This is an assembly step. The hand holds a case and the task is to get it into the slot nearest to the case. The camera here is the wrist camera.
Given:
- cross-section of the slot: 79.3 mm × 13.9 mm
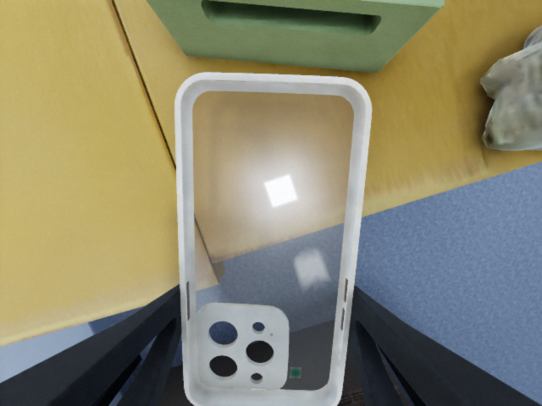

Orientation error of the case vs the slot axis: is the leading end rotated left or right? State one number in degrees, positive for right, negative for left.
-3
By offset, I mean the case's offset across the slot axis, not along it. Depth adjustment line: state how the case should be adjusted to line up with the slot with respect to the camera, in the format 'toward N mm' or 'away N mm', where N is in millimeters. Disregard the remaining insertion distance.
away 20.4 mm
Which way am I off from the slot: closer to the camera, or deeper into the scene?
Closer to the camera.
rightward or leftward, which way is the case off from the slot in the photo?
leftward
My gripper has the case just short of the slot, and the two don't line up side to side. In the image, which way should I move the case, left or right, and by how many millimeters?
Right, 4.7 mm
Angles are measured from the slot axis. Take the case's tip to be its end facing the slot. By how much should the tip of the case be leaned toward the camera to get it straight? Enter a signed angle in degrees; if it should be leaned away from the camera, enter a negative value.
-4°
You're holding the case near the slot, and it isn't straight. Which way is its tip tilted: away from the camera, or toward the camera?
toward
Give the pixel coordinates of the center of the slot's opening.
(290, 19)
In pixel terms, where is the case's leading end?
(273, 76)
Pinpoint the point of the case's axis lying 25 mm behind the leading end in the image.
(271, 143)
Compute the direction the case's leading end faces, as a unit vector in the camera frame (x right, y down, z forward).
[0.03, -0.98, -0.17]
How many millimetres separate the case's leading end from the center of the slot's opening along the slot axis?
33.9 mm
